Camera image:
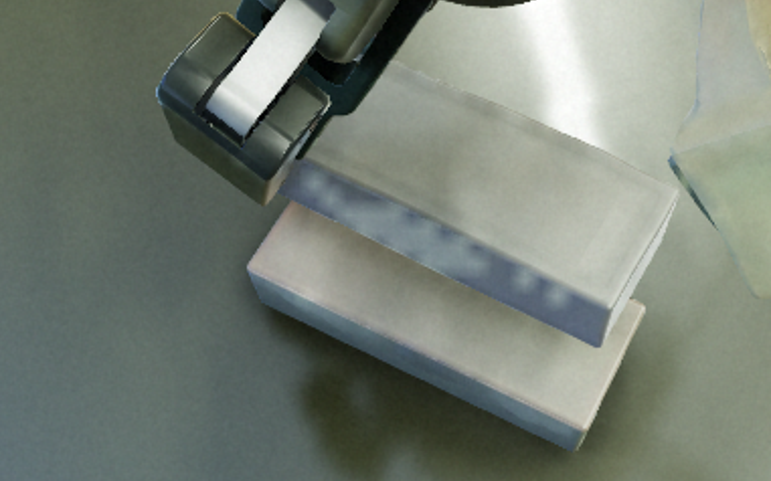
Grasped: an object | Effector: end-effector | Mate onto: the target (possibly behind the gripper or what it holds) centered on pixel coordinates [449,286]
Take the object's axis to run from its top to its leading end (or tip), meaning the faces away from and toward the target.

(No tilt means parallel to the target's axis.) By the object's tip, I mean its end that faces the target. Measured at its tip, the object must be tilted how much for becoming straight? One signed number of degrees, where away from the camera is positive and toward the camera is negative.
+3.8°

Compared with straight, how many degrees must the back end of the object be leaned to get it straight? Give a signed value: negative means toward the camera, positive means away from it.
-3.8°

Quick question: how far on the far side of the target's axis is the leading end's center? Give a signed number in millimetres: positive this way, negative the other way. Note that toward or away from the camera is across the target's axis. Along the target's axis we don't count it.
22.5

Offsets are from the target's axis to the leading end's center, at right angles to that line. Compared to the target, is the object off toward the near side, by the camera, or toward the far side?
Toward the far side, 22.5 mm.

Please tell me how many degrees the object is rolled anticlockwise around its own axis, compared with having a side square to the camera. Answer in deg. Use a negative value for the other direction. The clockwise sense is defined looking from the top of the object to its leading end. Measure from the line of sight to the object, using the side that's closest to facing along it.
-31.2

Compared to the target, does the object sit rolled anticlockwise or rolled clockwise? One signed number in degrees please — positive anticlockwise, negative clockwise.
-2.8

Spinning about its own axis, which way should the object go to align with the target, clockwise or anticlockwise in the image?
It should go anticlockwise.

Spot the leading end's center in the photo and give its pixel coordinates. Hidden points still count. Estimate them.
x=452, y=208

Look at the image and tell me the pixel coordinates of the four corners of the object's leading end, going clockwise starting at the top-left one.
x=323, y=80, x=663, y=238, x=598, y=353, x=242, y=178

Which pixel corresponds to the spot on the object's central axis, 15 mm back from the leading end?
x=451, y=178

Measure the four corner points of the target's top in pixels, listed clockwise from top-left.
x=321, y=151, x=649, y=303, x=587, y=432, x=243, y=268

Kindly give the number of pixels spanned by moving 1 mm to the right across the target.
3.0

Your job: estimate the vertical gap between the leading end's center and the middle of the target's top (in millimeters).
11.4

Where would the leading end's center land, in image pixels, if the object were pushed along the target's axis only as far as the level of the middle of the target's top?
x=452, y=226
